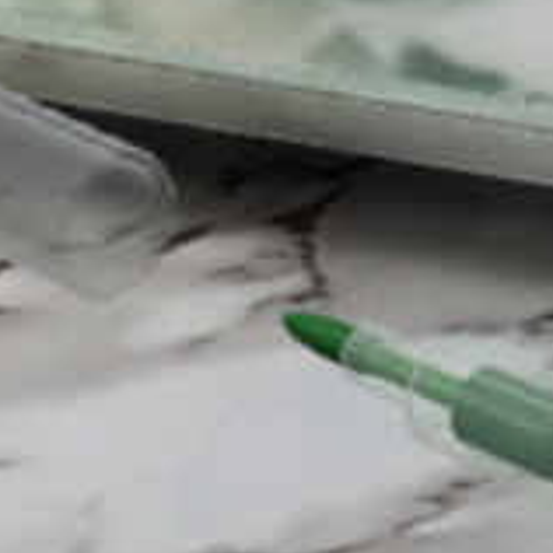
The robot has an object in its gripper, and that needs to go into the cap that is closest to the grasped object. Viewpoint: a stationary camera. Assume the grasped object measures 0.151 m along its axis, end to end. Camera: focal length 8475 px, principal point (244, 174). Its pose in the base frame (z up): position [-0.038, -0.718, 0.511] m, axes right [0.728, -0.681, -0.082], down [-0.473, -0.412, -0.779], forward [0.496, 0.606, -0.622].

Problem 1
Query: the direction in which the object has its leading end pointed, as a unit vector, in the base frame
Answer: [-0.12, 0.99, -0.03]

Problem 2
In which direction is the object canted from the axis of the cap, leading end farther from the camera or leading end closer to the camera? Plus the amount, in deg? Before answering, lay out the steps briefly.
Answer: If it were straight, the object would be seen about 48° from end-on
It's seen about 57° from end-on
Its rear end leans 57 - 48 = 9° farther from the camera, so its leading end points closer to the camera
Final answer: 9° closer

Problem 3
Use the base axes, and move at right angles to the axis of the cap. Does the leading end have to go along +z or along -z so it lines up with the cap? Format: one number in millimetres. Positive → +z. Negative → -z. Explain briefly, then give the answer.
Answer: Move down in the image ≈ -0.5 mm, along [-0.75, -0.07, -0.65]
Move farther from the camera ≈ 0.2 mm, along [0.66, -0.09, -0.75]
z: -0.5 × -0.65 + 0.2 × -0.75 = 0.2 mm
Final answer: 0.2

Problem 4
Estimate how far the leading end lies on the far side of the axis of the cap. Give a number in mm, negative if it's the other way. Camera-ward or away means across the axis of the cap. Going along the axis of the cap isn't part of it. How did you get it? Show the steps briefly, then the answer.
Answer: Leading end at (282, 317), cap at (116, 226)
Gap along the axis ≈ 16.7 mm
Pushed straight in, it lands at (110, 232)
Its miss has a component of 2.2 px closer to the camera
Scale that way ≈ 10.42 px/mm
Offset = 2.2 / 10.42 = 0.2 mm
Final answer: -0.2

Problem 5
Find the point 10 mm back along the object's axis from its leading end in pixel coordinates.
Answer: (402, 371)

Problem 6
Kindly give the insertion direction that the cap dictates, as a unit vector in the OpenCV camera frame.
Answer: [-0.67, -0.32, 0.67]

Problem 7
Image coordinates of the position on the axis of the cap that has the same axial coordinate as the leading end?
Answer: (287, 311)

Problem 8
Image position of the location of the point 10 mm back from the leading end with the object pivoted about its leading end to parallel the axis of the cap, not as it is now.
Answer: (388, 369)
